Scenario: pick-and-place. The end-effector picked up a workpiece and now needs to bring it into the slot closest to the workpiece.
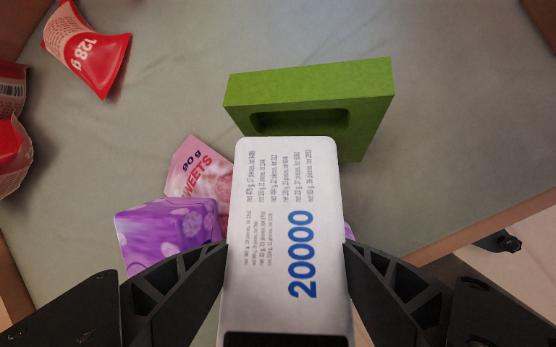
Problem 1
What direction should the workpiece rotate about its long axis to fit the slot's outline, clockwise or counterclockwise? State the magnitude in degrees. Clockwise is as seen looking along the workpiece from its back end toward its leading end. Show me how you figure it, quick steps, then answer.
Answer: Across its leading end, its midline runs from (243, 142) to (328, 141)
Matched to the slot, that would run from (245, 145) to (329, 137)
So it's rolled about 10° clockwise
Final answer: 10 deg counterclockwise
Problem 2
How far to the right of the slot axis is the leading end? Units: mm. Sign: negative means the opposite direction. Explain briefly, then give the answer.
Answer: Leading end at (285, 141), slot at (298, 123)
Gap along the axis ≈ 14.2 mm
Pushed straight in, it lands at (287, 124)
Its miss has a component of 10.9 px left
Scale that way ≈ 1.36 px/mm
Offset = 10.9 / 1.36 = 8.0 mm
Final answer: -8.0
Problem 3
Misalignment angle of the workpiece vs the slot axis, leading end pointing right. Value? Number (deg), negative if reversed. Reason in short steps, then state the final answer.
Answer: Leading end at (285, 141)
50 mm back along its center line: (285, 212)
If it were straight, that would be at (278, 211)
The difference has a component of 7.1 px right
At about 1.59 px/mm, that's 7.1 / 1.59 = 4.5 mm
Its back end leans asin(4.5 / 50) = 5° that way, so its leading end points left
Final answer: -5
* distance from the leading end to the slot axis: 8.5 mm
